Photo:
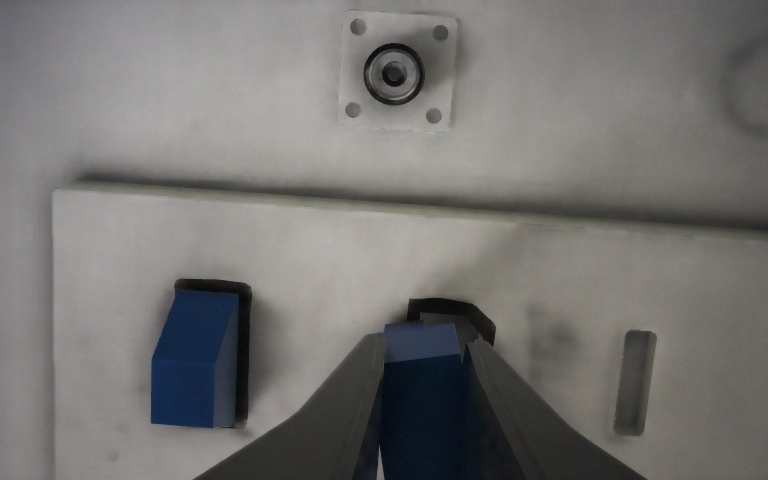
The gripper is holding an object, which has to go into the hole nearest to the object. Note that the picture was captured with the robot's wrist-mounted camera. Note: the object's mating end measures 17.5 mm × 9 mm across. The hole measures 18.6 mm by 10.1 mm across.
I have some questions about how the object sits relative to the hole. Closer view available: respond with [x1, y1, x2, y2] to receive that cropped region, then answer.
[340, 220, 550, 430]
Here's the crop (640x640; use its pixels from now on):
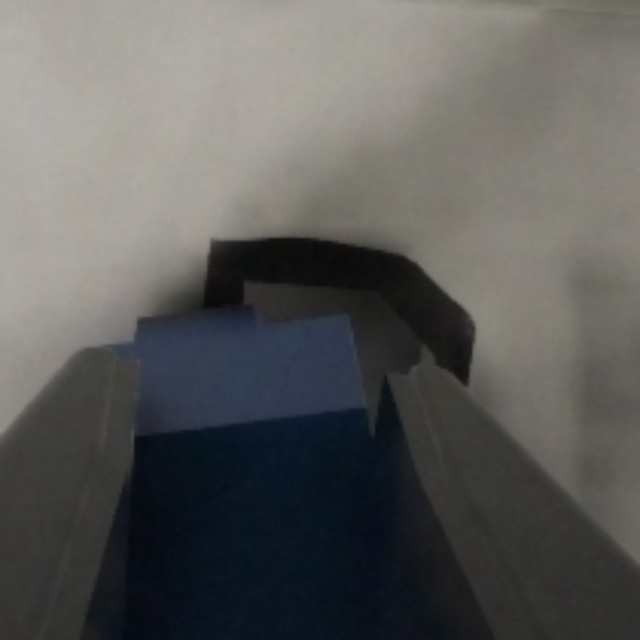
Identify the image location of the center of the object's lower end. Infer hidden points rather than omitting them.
[249, 475]
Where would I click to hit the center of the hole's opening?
[328, 462]
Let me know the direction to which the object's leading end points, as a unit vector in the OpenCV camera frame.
[0.03, -0.17, 0.99]
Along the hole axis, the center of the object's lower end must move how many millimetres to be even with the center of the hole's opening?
2 mm
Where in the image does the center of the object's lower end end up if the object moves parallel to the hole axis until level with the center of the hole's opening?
[249, 461]
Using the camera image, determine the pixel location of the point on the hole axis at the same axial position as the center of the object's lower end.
[329, 476]
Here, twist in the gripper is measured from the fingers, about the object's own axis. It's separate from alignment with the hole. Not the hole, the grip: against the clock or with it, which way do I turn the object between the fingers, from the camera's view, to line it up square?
with
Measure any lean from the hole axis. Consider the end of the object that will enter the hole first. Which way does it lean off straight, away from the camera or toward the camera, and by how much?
Away from the camera, 2.4°
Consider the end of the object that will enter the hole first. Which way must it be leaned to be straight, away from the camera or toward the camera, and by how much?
Toward the camera, 2.4°
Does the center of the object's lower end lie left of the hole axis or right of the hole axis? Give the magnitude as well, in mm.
left, 4 mm
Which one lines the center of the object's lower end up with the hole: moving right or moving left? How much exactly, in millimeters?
right, 4 mm
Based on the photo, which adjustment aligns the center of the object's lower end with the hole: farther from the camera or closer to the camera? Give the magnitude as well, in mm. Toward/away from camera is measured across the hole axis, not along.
0 mm
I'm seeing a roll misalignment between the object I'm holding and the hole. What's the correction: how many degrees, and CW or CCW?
12.0° CW
